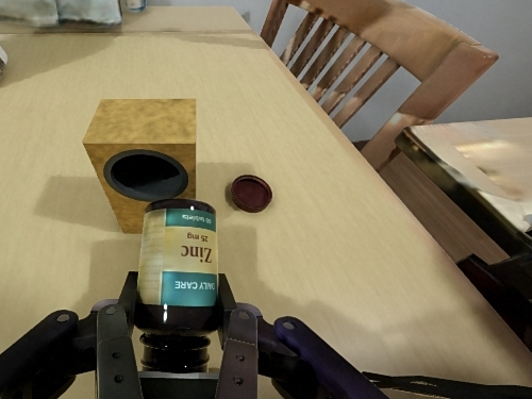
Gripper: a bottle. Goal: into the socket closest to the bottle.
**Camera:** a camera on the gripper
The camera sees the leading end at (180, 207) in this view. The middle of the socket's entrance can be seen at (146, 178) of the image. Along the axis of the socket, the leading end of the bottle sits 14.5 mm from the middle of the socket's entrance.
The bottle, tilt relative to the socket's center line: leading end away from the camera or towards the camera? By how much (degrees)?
towards, 15°

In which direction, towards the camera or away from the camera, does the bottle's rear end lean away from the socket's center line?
away

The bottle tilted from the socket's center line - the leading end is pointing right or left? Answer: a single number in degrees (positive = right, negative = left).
-2

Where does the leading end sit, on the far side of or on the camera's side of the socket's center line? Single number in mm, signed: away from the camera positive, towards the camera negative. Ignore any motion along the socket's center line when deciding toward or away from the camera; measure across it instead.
8.6

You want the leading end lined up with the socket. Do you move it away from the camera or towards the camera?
towards
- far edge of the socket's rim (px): (145, 198)
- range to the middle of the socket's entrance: 17.6 cm
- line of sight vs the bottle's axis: 74°
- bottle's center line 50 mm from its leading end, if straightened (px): (176, 289)
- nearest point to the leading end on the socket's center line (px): (143, 196)
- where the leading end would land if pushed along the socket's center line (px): (181, 189)
